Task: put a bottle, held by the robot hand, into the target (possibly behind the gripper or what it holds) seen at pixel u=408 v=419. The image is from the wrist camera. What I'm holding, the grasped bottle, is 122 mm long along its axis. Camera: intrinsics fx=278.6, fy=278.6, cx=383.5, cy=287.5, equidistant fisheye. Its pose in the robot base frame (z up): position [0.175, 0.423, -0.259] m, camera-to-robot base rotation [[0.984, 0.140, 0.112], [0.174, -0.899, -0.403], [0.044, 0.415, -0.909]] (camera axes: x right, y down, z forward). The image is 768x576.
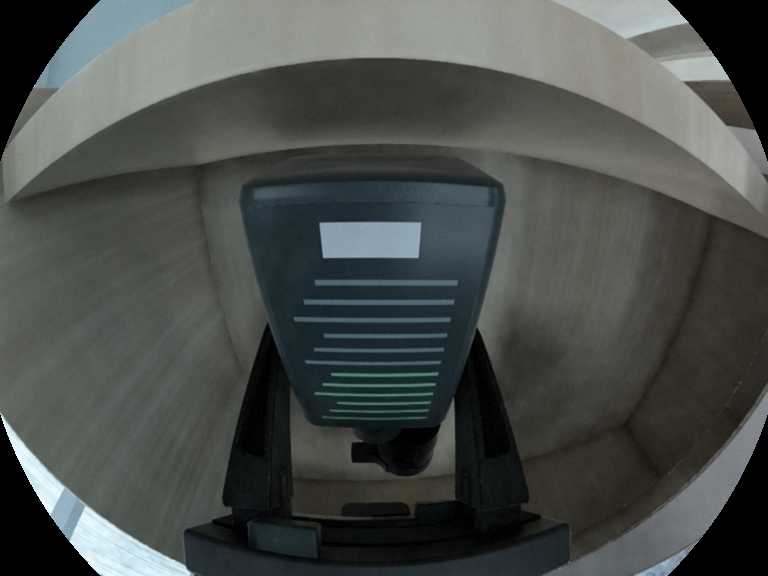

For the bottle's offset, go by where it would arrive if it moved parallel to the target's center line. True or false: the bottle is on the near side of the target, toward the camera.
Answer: True
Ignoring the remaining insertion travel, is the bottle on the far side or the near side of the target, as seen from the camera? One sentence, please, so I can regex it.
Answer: It is on the near side.
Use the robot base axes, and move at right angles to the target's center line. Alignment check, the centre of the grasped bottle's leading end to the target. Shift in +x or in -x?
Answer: +x
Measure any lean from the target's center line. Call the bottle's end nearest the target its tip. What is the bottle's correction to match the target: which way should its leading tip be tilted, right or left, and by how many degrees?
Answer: Right, 2 degrees
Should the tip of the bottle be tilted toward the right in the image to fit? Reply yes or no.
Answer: yes
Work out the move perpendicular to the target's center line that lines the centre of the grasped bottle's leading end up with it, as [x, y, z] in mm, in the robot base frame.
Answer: [17.1, 3.2, -2.1]
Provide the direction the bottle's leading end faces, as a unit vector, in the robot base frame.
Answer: [0.17, -0.97, -0.18]
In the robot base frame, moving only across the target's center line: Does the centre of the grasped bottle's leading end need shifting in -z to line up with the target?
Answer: yes
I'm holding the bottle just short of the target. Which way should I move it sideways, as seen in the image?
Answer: Right.
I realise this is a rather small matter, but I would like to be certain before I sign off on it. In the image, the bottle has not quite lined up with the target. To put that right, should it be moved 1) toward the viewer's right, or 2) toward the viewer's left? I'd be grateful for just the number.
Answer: 1
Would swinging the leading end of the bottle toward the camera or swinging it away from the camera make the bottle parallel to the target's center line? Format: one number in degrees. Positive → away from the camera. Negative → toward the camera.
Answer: -10
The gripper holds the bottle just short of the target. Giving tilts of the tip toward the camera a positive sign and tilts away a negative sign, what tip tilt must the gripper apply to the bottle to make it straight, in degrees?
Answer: +10°
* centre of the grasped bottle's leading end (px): (375, 417)
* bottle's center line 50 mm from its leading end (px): (374, 356)
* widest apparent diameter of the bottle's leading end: 59 px
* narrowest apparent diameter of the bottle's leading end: 49 px
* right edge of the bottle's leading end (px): (405, 418)
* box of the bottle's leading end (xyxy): [346, 394, 405, 443]
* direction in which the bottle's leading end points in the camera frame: [-0.01, 0.82, 0.57]
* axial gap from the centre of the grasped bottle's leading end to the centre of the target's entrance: 5.2 mm
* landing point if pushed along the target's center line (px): (376, 423)
